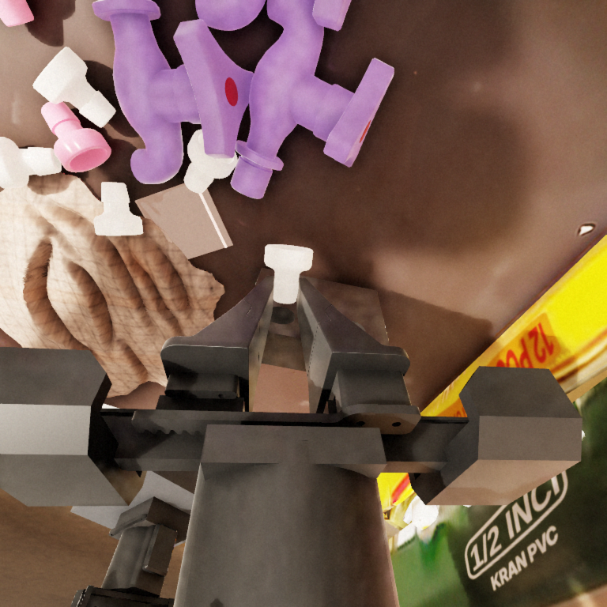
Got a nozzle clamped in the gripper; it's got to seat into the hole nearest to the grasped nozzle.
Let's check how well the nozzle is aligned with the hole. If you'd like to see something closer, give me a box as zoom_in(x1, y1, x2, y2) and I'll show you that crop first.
zoom_in(220, 200, 350, 330)
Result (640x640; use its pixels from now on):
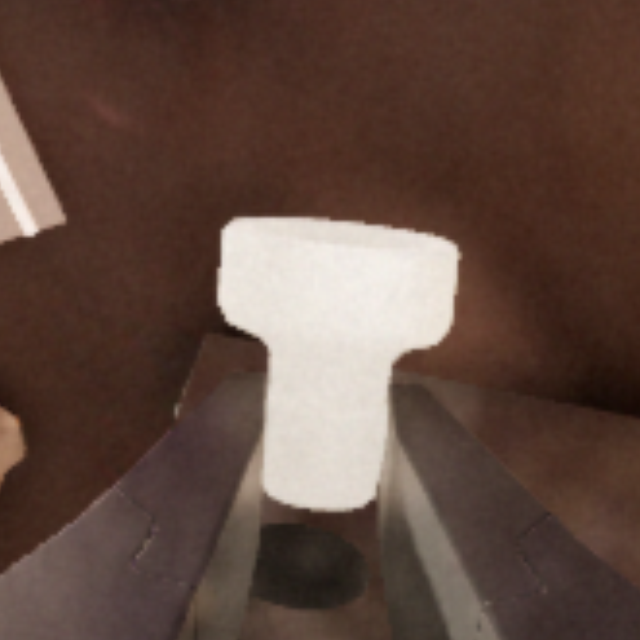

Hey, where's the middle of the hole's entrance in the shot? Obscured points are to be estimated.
(297, 565)

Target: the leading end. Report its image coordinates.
(318, 495)

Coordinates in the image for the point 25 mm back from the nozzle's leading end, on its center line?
(339, 265)

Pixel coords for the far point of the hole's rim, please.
(305, 525)

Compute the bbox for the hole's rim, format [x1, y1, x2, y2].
[223, 523, 370, 610]

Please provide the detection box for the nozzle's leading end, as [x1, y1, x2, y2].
[261, 479, 374, 511]

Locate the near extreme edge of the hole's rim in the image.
(289, 608)

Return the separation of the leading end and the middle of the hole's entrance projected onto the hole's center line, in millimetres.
9.4 mm

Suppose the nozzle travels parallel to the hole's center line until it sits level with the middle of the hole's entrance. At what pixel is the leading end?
(305, 565)

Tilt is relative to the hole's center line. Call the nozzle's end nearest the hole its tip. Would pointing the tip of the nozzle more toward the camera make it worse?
Yes

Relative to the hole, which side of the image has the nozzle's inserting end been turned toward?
Right

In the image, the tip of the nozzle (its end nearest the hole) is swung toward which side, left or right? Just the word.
right
